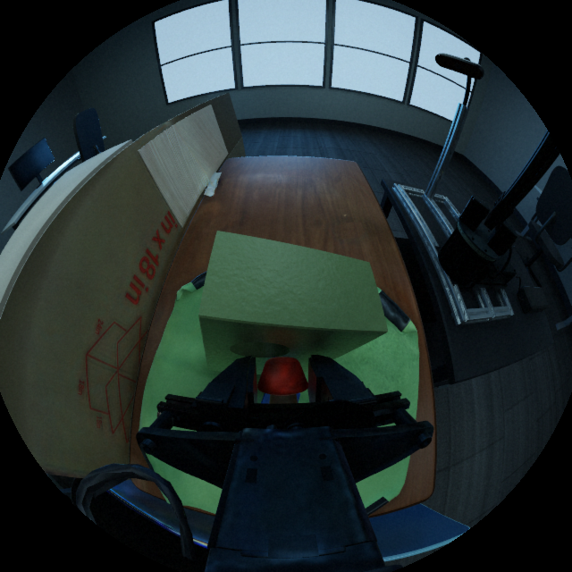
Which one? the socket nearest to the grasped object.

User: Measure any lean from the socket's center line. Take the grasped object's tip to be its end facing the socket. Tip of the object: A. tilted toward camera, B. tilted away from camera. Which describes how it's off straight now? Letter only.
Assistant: A
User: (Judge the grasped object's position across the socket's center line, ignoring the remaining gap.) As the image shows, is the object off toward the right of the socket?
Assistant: Yes
